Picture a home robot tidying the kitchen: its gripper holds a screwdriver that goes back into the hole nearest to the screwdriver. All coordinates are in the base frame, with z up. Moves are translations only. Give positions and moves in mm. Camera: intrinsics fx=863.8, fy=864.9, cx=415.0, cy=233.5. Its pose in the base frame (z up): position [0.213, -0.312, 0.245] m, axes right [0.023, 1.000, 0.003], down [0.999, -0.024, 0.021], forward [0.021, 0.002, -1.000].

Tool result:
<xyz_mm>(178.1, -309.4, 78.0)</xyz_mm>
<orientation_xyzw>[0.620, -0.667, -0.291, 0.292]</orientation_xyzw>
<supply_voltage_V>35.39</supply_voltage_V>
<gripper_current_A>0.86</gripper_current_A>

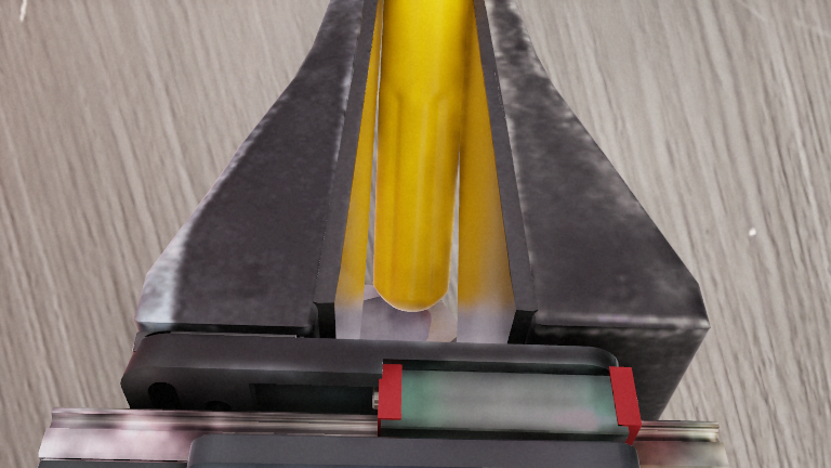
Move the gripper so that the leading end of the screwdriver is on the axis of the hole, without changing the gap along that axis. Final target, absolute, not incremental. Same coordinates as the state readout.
(179.5, -315.7, 80.5)
